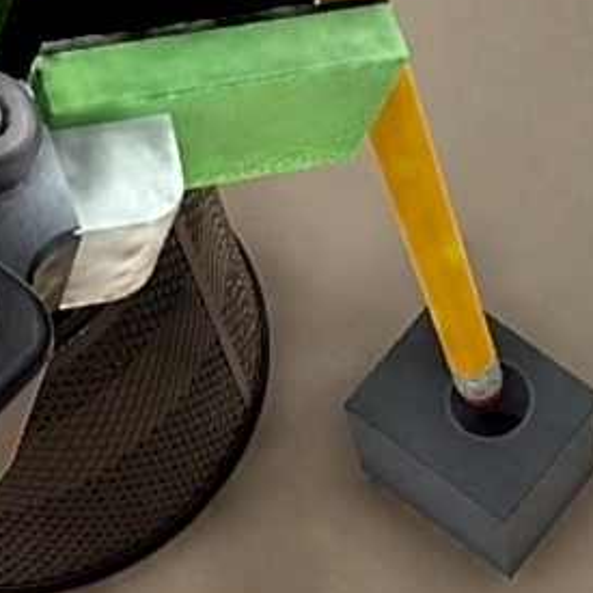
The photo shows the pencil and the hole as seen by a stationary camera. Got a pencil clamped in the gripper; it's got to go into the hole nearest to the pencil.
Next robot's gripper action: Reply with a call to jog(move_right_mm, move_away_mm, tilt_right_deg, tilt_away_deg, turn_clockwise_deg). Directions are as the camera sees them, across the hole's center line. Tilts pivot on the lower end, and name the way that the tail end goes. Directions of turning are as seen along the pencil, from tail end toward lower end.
jog(1.1, -1.9, 3, 1, 0)
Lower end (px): (481, 386)
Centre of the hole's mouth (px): (489, 399)
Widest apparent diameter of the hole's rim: 81 px
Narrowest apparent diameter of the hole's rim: 76 px
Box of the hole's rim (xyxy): [449, 361, 530, 437]
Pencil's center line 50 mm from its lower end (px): (447, 281)
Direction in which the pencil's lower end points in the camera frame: [-0.02, 0.39, 0.92]
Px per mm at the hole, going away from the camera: 6.0
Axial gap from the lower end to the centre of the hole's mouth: 0.1 cm
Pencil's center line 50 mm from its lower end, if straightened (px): (467, 271)
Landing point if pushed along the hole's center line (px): (481, 389)
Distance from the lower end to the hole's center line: 0.2 cm
